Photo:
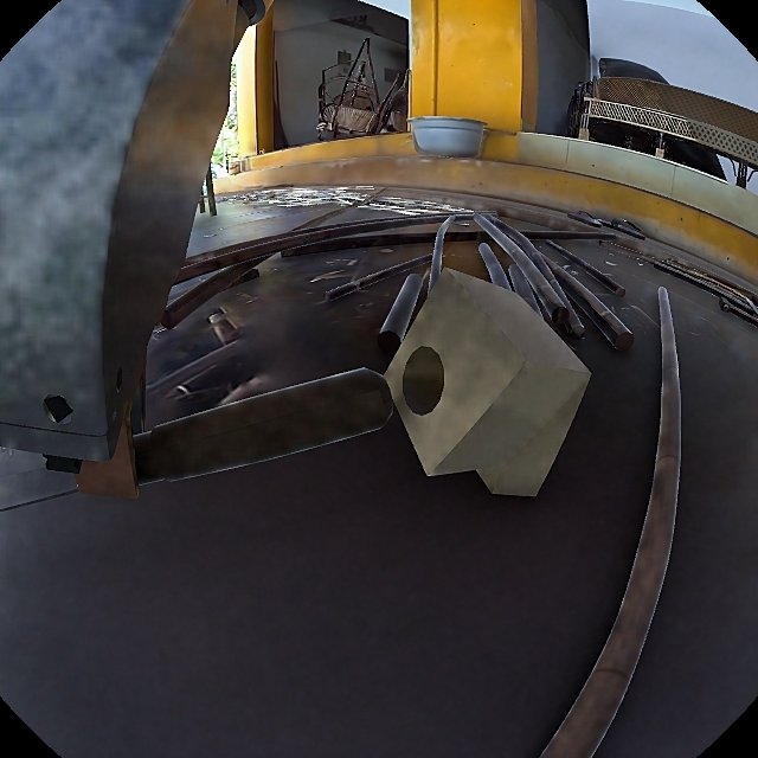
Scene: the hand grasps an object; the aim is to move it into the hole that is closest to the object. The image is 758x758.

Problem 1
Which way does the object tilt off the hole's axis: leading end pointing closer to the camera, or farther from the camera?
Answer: Closer
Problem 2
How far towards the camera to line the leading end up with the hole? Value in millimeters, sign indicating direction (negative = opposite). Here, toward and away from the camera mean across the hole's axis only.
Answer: +9
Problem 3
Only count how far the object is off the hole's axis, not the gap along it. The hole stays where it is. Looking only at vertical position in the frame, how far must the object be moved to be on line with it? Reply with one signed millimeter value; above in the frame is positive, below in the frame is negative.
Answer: +8 mm
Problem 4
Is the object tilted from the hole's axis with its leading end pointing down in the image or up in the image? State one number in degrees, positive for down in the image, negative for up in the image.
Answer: -18
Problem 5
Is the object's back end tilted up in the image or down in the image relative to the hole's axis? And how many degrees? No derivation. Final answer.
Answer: 18° down
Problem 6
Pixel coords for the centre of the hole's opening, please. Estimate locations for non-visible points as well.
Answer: (421, 380)
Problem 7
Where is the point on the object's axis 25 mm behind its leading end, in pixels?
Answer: (332, 409)
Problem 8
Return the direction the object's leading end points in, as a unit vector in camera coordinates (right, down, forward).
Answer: [0.92, -0.24, 0.31]
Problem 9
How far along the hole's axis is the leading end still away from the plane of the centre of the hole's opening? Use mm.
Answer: 14 mm
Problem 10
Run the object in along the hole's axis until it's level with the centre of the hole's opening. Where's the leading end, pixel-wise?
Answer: (410, 396)
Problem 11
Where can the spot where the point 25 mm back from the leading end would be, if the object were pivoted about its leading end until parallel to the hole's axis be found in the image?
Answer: (333, 392)
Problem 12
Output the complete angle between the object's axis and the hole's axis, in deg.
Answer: 21
